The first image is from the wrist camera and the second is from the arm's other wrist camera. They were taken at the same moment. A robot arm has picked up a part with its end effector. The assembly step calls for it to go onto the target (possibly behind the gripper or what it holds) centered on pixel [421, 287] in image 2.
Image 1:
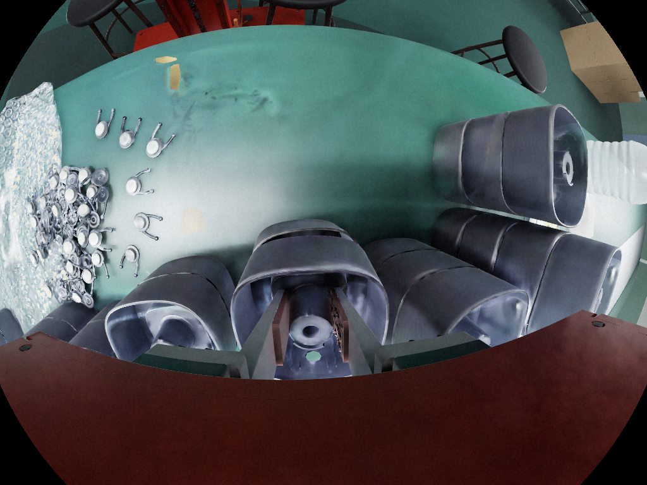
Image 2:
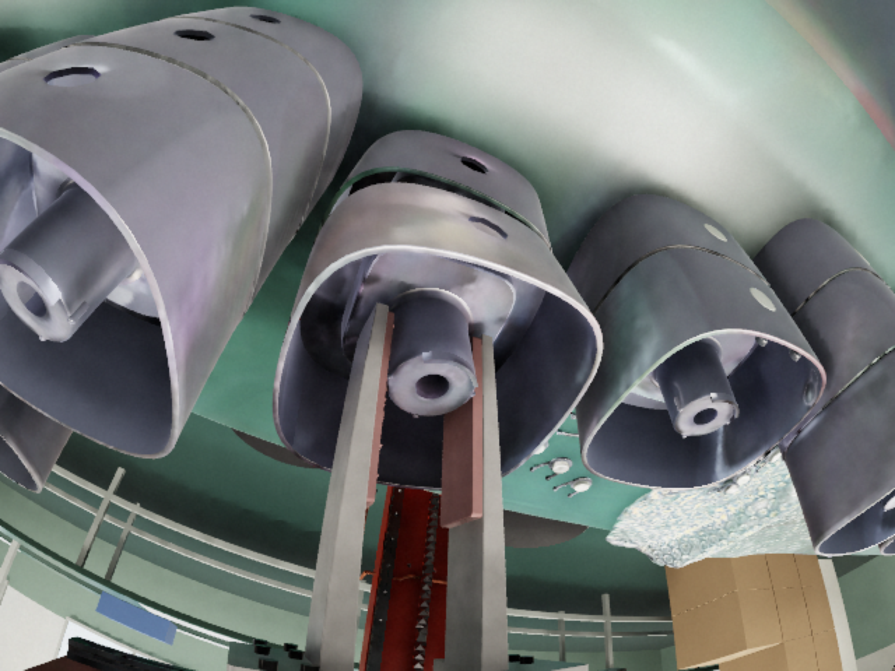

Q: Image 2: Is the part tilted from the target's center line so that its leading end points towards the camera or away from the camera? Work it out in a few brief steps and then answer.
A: Leading end at (422, 307)
30 mm back along its center line: (429, 367)
If it were straight, that would be at (410, 373)
The difference has a component of 7.8 px towards the camera
At about 2.4 px/mm, that's 7.8 / 2.4 = 3.2 mm
Its back end leans asin(3.2 / 30) = 6° that way, so its leading end points away from the camera
Final answer: Away
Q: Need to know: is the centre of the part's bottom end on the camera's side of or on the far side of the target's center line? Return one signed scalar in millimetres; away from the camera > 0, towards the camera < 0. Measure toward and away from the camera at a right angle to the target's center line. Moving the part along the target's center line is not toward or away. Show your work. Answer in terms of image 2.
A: Image 2: leading end at (422, 307), target at (421, 287)
Image 1: leading end at (309, 292), target at (309, 286)
Let g be the gap along the axis, d the offset away from image 2's camera, and s the offset to the right in image 2
s ≈ 1.4 mm
In image 2 it looks 6.4 mm out along the axis: 0.6 g + 0.8 d - 0.01 s = 6.4
In image 1 it looks 3.9 mm out along the axis: 0.44 g - 0.9 d - 0.03 s = 3.9
Solving: g = 10.0 mm, d = 0.5 mm
Final answer: 0.5
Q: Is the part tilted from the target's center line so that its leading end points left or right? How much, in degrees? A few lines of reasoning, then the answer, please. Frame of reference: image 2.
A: Leading end at (422, 307)
30 mm back along its center line: (429, 367)
If it were straight, that would be at (410, 373)
The difference has a component of 18.0 px right
At about 3.55 px/mm, that's 18.0 / 3.55 = 5.1 mm
Its back end leans asin(5.1 / 30) = 10° that way, so its leading end points left
Final answer: Left, 10°
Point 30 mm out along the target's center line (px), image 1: (317, 306)
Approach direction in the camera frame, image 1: [-0.20, -0.24, 0.95]
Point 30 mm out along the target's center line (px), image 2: (410, 347)
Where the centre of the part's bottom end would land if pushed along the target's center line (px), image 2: (425, 289)
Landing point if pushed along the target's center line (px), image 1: (307, 286)
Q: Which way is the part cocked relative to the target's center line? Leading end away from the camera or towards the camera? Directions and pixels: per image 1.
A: Towards
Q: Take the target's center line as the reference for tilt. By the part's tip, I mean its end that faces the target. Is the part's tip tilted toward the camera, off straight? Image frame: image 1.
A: Yes.
